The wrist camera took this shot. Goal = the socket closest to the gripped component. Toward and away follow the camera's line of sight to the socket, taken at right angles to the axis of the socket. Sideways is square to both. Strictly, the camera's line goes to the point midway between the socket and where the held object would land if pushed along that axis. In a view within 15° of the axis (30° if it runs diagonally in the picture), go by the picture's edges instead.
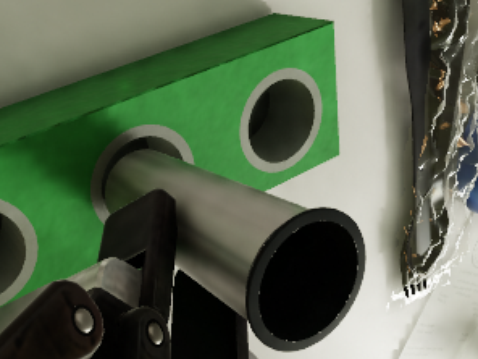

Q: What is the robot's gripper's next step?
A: Tilt the gripped component's tail end 3 degrees toward the bottom of the picture and 4 degrees to the far side, pivoting on its leading end. Shift the gripped component 2 mm toward the top of the picture and 2 mm to the far side. Then guide it straight in.
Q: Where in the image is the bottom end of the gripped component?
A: (142, 189)
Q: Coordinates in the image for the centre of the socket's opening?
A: (145, 182)
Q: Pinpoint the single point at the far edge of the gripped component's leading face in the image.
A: (170, 208)
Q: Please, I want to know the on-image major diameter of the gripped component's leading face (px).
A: 81
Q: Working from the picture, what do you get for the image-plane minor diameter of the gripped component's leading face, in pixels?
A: 70
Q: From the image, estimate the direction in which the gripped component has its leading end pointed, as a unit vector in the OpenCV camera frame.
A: [-0.50, -0.30, 0.81]
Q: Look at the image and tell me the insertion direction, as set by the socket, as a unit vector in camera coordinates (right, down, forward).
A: [-0.52, -0.37, 0.77]
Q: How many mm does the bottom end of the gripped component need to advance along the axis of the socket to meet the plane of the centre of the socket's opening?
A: 4 mm
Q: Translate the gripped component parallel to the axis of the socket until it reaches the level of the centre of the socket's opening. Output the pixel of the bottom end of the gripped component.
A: (136, 185)
